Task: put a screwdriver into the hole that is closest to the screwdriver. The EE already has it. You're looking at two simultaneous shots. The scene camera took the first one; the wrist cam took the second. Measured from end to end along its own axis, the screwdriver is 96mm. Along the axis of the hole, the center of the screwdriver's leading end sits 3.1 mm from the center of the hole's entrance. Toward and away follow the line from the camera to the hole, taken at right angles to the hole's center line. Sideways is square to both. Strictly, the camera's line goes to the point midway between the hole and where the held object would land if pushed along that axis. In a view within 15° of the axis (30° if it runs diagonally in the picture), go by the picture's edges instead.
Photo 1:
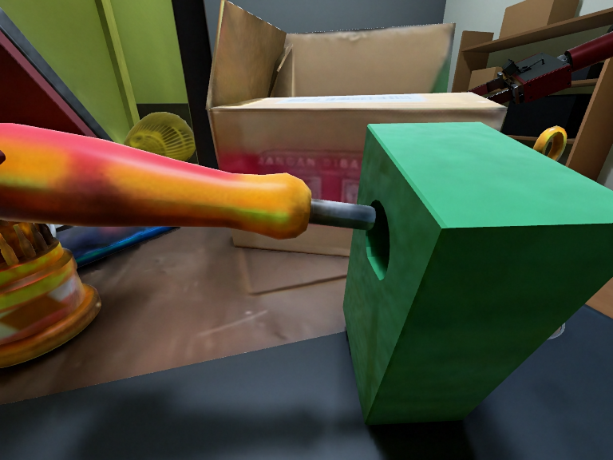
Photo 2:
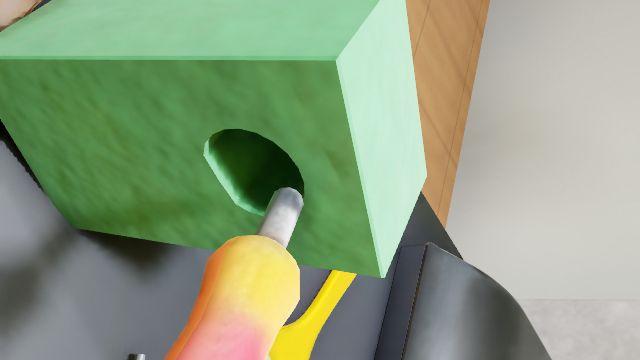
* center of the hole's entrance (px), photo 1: (375, 240)
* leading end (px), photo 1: (371, 218)
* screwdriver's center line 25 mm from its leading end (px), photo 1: (272, 205)
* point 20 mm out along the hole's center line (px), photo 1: (304, 242)
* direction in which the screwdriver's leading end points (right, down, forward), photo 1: [0.99, 0.12, 0.10]
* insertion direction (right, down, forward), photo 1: [1.00, -0.03, 0.03]
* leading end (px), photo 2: (289, 197)
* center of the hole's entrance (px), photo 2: (252, 175)
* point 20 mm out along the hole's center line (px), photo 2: (201, 244)
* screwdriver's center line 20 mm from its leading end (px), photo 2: (256, 272)
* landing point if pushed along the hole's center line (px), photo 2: (295, 187)
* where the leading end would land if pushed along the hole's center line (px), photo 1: (383, 218)
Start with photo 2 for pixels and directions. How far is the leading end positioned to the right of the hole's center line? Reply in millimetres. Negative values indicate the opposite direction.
8
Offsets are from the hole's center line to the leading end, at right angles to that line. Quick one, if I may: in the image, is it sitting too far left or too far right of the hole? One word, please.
right
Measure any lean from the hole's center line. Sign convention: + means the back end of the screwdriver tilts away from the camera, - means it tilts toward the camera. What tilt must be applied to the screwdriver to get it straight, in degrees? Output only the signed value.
+8
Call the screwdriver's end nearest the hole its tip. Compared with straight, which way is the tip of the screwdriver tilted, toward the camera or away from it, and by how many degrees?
Away from the camera, 8°
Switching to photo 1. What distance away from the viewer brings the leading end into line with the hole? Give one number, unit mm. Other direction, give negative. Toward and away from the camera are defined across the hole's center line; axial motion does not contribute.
7
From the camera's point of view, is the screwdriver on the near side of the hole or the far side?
The near side.
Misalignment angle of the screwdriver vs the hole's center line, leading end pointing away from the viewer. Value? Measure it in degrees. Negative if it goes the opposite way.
4
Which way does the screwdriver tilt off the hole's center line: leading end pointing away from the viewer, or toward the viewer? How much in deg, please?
4° away
